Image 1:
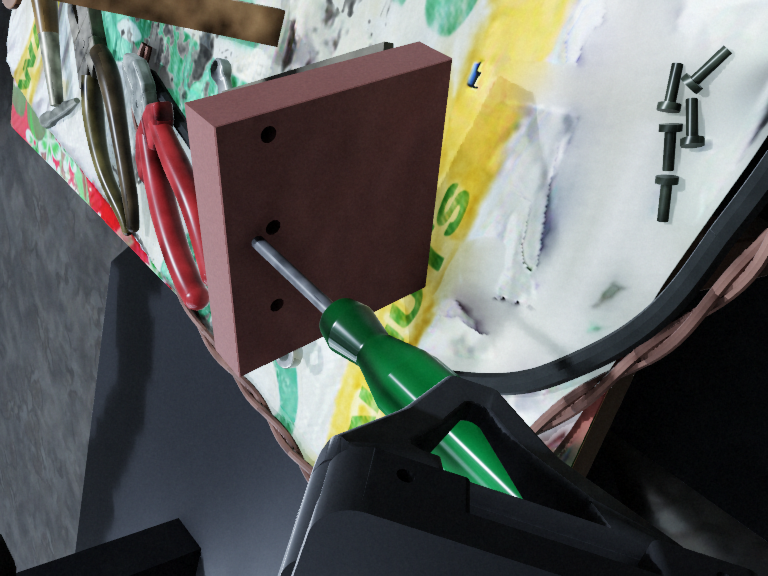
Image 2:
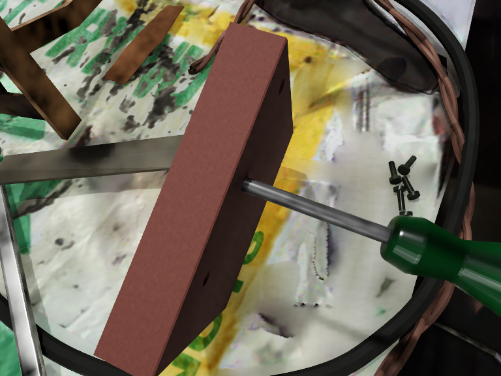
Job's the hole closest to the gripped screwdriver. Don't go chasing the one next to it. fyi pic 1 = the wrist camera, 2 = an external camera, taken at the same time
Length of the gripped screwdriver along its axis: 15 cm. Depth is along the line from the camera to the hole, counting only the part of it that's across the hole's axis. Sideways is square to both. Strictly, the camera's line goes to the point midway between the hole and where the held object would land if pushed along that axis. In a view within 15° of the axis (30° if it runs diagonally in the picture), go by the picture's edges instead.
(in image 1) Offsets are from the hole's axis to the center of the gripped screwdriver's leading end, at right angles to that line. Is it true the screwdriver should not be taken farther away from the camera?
No

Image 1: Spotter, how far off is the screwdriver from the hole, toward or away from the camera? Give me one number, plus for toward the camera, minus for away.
+3 mm

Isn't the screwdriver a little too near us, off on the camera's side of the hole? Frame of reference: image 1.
Yes

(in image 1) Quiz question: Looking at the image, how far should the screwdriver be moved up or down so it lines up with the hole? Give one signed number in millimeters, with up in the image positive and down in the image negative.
+8 mm

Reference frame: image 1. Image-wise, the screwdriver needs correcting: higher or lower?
Higher
